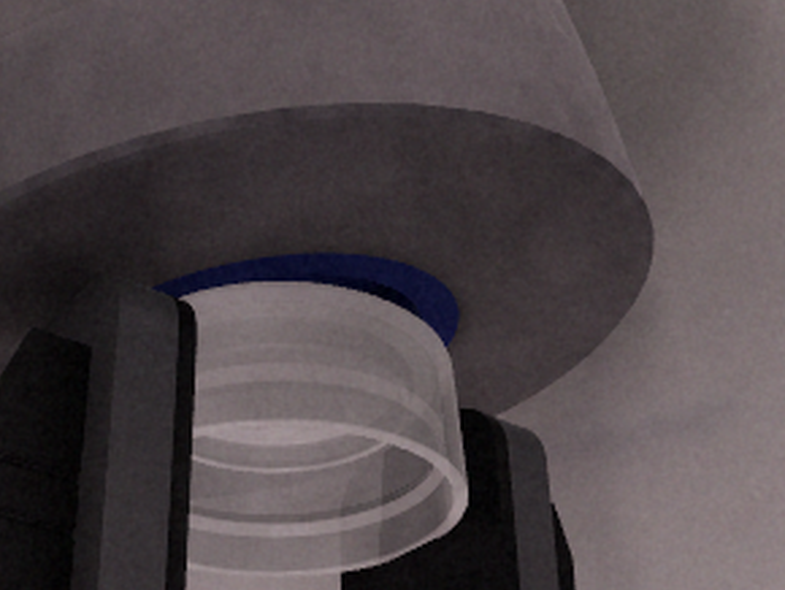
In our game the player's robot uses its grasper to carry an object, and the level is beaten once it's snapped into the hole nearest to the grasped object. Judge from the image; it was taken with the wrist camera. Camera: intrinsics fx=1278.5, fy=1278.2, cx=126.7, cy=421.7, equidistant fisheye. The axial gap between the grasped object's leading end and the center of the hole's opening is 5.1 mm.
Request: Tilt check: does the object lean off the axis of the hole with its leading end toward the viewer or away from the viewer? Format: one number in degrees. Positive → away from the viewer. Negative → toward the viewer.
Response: +6
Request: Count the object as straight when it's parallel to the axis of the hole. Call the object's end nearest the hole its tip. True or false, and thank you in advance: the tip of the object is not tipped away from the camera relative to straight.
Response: False
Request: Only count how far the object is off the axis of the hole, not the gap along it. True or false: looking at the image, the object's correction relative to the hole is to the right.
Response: False
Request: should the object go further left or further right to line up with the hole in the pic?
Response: further left
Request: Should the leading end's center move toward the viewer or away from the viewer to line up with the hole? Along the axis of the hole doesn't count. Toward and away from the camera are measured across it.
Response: Away
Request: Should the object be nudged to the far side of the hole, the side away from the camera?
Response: Yes
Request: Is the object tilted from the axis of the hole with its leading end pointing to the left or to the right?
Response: Right
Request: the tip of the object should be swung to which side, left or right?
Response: left
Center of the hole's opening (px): [257, 360]
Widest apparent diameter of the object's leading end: 351 px
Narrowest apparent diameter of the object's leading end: 177 px
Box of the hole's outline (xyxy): [88, 274, 421, 428]
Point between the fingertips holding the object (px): [278, 462]
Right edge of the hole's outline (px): [422, 327]
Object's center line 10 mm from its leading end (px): [277, 477]
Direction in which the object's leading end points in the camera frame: [0.04, -0.89, 0.46]
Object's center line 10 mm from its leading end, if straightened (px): [296, 480]
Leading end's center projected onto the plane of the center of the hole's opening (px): [265, 325]
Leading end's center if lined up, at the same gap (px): [266, 408]
